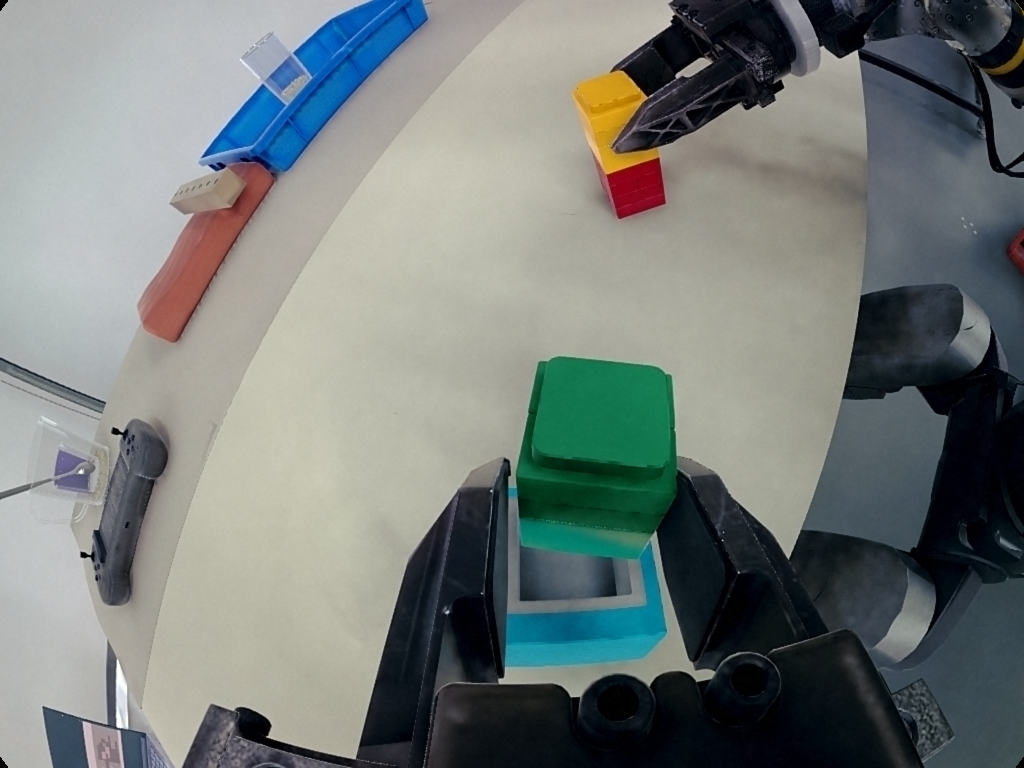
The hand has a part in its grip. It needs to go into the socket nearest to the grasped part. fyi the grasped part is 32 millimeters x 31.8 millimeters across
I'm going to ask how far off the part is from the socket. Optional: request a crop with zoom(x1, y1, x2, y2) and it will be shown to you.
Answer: zoom(380, 360, 770, 750)
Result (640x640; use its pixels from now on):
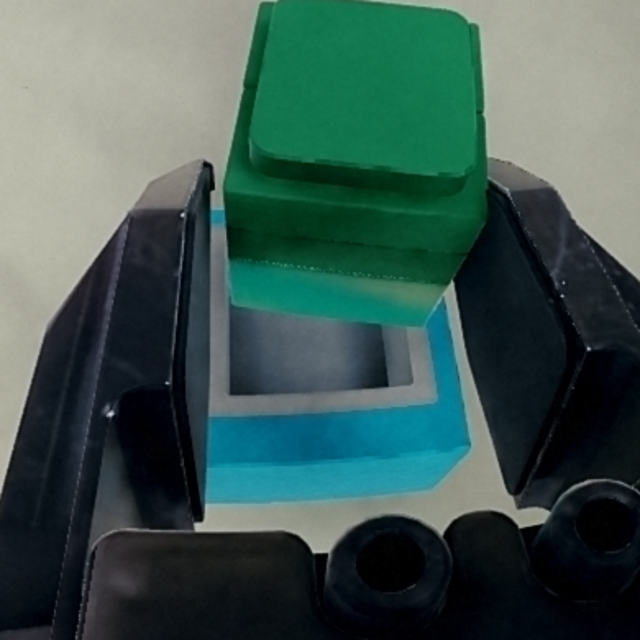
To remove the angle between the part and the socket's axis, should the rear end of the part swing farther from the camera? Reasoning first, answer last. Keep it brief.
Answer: If it were straight, the part would be seen about 33° from end-on
It's seen about 27° from end-on
Its rear end leans 33 - 27 = 6° closer to the camera, so its leading end points farther from the camera
So: Yes
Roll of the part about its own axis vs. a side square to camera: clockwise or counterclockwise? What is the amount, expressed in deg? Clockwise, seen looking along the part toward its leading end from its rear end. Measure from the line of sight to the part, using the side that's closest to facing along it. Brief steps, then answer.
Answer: Across its leading end, its midline runs from (247, 221) to (429, 242)
Square to the camera, that would run from (248, 214) to (428, 249)
So it's rolled about 5° counterclockwise
So: Counterclockwise, 5°
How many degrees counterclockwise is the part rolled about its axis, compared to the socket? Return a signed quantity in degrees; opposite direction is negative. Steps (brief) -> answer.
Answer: Across its leading end, its midline runs from (247, 221) to (429, 242)
Matched to the socket, that would run from (245, 236) to (428, 226)
So it's rolled about 11° clockwise
So: -11
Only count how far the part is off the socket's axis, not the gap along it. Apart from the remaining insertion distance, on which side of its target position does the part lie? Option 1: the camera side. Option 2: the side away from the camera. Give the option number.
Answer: 1
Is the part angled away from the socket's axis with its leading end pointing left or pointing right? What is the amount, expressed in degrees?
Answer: Left, 1°
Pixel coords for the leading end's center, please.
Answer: (338, 232)
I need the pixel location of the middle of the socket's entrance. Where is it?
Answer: (315, 310)
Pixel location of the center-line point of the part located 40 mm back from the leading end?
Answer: (366, 91)
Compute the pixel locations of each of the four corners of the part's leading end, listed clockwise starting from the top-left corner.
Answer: (261, 145), (431, 164), (425, 328), (230, 305)
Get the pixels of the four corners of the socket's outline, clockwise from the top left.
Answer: (224, 240), (390, 232), (414, 385), (225, 395)
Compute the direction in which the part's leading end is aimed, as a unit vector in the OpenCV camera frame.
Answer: [0.05, 0.66, 0.75]
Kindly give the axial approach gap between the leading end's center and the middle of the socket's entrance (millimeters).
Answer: 33.4 mm
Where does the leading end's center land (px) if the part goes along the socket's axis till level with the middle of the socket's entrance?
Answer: (324, 318)
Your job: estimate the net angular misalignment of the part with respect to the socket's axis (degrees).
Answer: 7°
